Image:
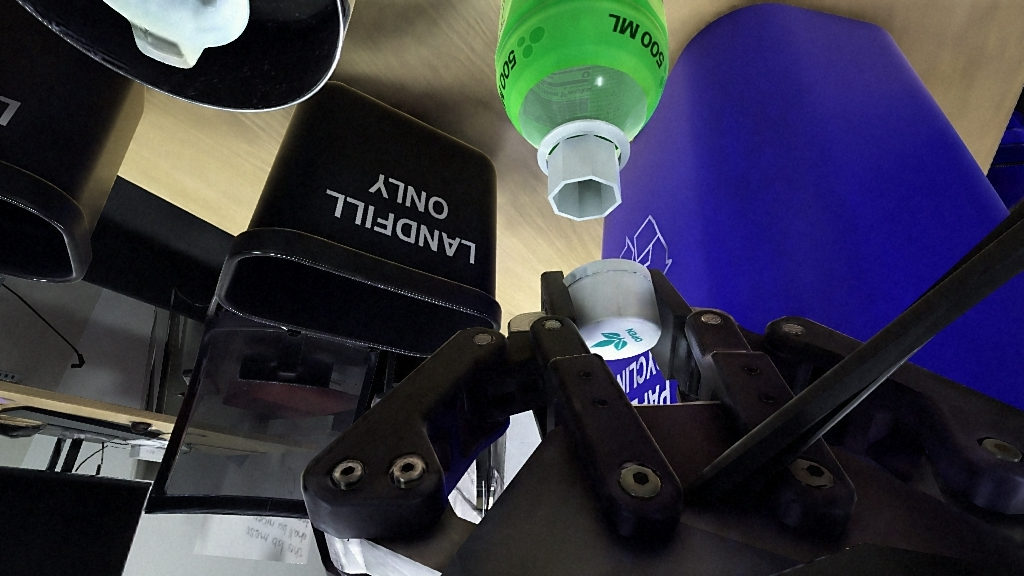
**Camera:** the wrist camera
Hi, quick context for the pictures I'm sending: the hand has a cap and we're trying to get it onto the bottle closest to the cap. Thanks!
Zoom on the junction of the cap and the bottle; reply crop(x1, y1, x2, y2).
crop(470, 120, 720, 370)
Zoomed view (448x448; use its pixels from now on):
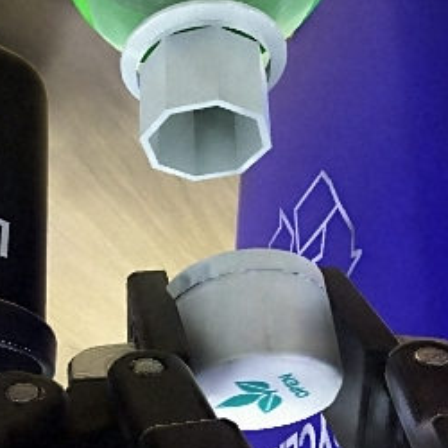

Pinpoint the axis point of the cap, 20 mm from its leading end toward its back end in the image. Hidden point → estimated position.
(257, 392)

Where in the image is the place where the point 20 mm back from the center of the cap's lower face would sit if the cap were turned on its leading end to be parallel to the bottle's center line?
(246, 397)

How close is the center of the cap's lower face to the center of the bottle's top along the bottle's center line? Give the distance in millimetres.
25.4 mm

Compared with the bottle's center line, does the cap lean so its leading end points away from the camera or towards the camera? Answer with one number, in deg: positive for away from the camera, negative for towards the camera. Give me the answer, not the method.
+5.3

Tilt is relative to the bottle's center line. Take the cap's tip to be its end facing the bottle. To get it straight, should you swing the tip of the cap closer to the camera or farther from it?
closer

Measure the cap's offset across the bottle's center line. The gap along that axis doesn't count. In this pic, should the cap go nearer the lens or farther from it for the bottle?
Nearer

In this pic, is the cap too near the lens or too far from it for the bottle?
Too far

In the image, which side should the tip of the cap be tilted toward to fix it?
Right

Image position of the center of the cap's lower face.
(241, 294)

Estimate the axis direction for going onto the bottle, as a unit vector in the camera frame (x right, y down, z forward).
[0.04, -0.89, 0.45]

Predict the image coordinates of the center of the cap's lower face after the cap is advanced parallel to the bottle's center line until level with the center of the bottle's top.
(235, 179)

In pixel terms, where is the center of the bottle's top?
(205, 143)

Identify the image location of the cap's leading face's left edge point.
(160, 304)

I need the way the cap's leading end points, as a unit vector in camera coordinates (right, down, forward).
[-0.03, -0.84, 0.54]
